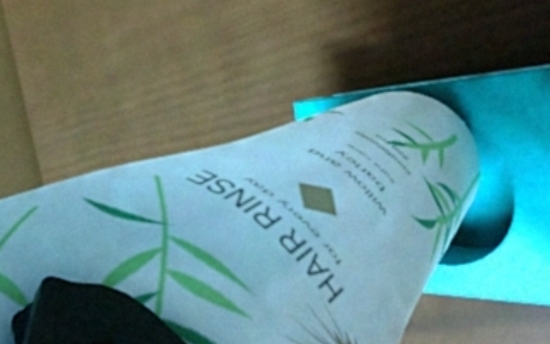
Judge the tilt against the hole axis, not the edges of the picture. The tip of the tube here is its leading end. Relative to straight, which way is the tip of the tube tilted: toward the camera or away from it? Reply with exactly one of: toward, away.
away
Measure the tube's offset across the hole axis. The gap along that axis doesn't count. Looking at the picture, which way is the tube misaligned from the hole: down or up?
Up
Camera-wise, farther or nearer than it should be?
Farther
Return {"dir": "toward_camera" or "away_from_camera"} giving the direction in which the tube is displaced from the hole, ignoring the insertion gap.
{"dir": "away_from_camera"}
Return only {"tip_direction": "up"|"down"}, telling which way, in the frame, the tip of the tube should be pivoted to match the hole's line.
{"tip_direction": "down"}
